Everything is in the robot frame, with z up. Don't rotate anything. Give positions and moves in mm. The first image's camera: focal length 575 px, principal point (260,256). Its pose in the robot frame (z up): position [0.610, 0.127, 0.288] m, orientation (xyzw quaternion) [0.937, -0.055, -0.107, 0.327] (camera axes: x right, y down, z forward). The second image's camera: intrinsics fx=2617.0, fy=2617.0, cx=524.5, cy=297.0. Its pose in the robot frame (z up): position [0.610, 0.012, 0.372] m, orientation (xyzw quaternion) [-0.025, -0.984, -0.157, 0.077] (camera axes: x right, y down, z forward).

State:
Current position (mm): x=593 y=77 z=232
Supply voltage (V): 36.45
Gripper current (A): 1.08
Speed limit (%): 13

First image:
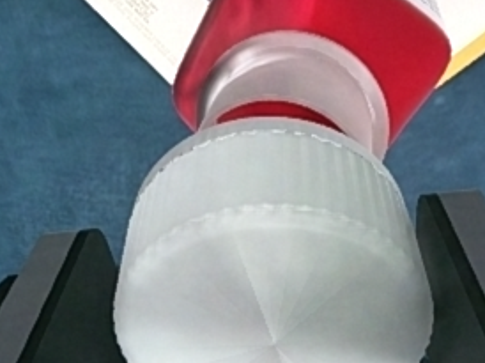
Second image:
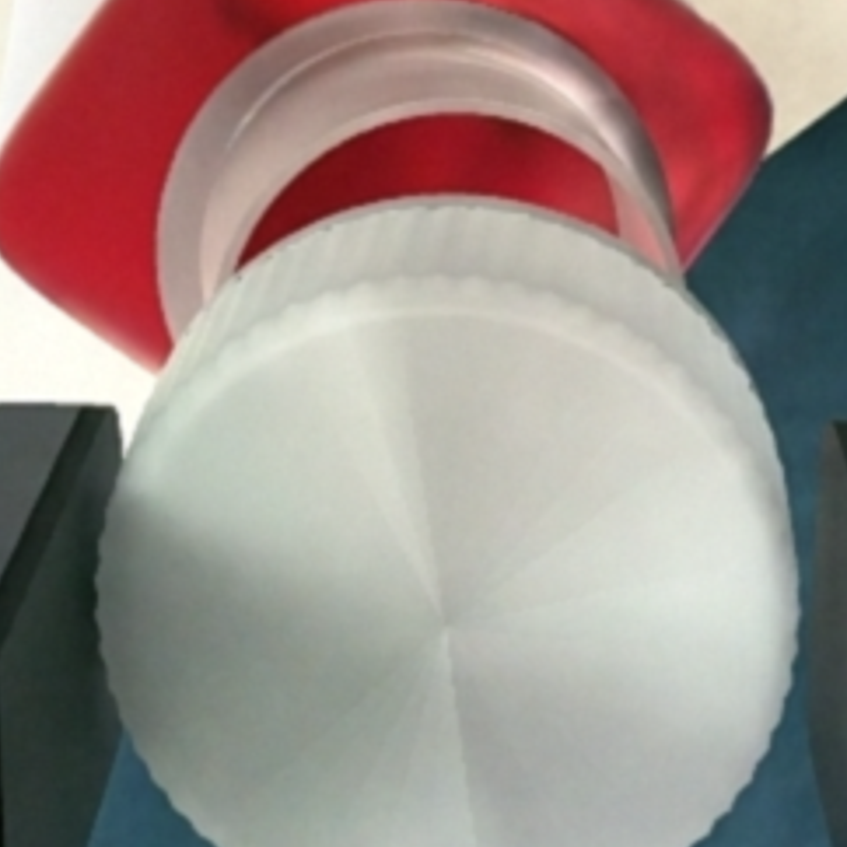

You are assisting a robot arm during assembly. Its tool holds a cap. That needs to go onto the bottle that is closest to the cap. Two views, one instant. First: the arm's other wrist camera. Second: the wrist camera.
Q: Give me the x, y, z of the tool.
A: x=593 y=77 z=232
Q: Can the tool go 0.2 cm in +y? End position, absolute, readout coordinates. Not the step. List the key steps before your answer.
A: Now at x=593 y=77 z=232
Move by x=0 y=2 z=0
x: 593 + 0 = 593
y: 77 + 2 = 79
z: 232 + 0 = 232
So: x=593 y=79 z=232
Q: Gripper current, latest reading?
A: 1.08 A
